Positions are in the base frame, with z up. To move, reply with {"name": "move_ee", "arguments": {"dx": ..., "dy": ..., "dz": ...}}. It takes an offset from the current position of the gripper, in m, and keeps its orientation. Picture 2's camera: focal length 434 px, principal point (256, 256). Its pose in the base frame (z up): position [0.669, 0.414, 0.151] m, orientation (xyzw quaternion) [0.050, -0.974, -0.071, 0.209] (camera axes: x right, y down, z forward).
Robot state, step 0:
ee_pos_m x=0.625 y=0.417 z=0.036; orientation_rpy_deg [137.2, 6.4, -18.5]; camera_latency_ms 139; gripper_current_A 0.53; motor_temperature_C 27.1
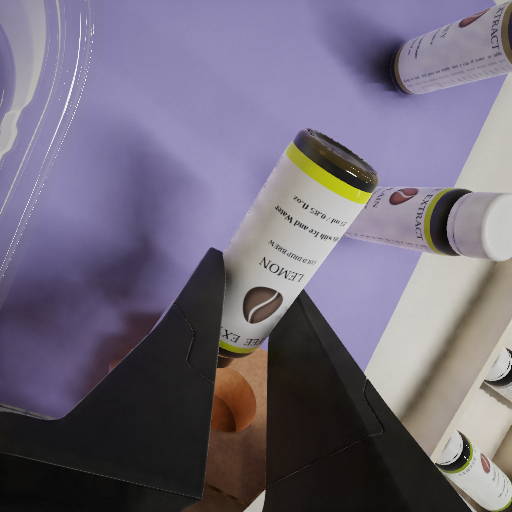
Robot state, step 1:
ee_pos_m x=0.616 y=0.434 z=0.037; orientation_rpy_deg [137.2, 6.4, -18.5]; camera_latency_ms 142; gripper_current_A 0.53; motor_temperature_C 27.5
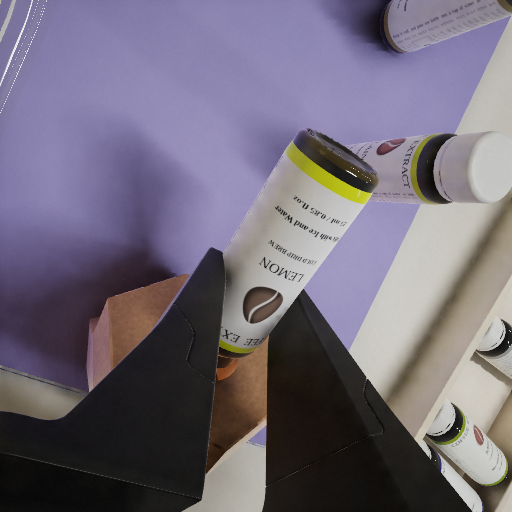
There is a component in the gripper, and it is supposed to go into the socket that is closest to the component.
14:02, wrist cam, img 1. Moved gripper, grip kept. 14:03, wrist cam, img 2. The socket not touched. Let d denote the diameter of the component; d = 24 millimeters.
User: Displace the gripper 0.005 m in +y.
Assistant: {"name": "move_ee", "arguments": {"dx": 0.000, "dy": 0.005, "dz": 0.000}}
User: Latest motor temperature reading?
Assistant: 27.5 C
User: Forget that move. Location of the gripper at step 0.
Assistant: x=0.625 y=0.417 z=0.036
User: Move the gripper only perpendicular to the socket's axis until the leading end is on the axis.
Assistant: {"name": "move_ee", "arguments": {"dx": -0.001, "dy": -0.002, "dz": -0.004}}
